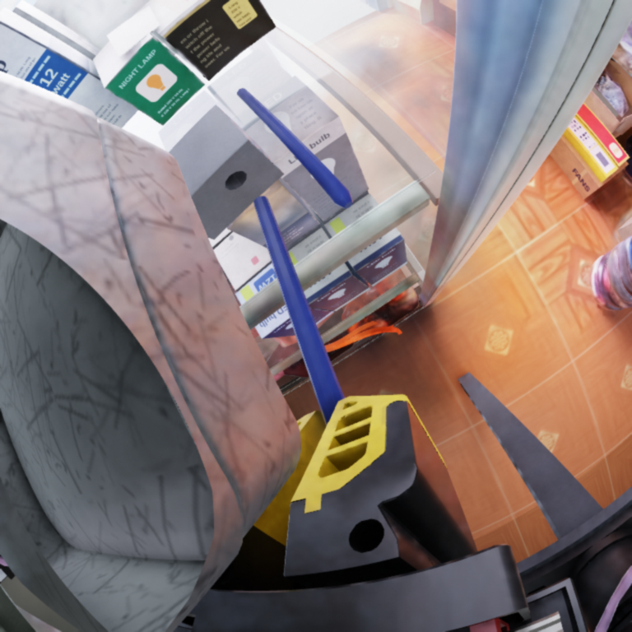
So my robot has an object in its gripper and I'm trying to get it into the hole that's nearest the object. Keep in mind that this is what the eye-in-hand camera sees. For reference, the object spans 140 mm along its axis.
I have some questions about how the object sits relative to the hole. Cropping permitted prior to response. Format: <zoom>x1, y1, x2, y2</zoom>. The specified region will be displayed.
<zoom>190, 150, 300, 260</zoom>
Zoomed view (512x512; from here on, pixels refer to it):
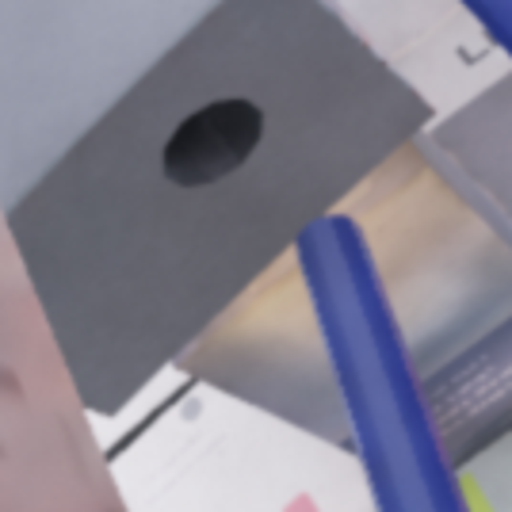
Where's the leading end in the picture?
(328, 239)
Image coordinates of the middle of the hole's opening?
(213, 143)
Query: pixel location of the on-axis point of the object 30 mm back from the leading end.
(395, 432)
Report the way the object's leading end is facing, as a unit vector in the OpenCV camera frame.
[-0.33, -0.86, 0.38]
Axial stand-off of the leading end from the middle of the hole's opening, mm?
21.7 mm
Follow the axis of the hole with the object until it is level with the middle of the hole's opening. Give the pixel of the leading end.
(240, 127)
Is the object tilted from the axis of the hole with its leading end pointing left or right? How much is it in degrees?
right, 13°
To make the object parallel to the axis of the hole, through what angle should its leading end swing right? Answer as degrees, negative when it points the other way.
-13
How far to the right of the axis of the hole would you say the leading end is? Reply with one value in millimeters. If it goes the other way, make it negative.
3.9
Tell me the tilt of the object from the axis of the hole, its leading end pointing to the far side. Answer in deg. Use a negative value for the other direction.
13
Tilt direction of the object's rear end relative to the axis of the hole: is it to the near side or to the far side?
near side
